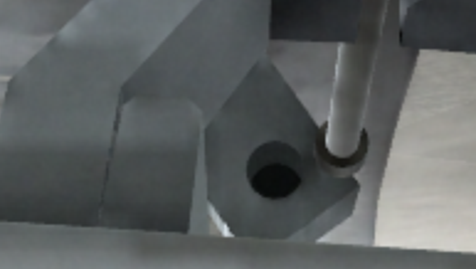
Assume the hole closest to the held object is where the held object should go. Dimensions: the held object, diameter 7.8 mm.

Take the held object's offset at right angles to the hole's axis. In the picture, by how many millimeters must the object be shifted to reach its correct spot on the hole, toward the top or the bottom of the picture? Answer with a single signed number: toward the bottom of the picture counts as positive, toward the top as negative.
+1.9 mm
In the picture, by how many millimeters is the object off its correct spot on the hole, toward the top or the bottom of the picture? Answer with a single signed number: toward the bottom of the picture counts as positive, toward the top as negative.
-1.9 mm
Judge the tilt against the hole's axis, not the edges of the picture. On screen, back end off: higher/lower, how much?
Higher, 8°
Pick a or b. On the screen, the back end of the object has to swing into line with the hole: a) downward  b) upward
a
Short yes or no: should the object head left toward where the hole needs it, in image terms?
Yes
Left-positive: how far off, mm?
-9.8 mm
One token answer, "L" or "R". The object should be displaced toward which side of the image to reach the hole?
L
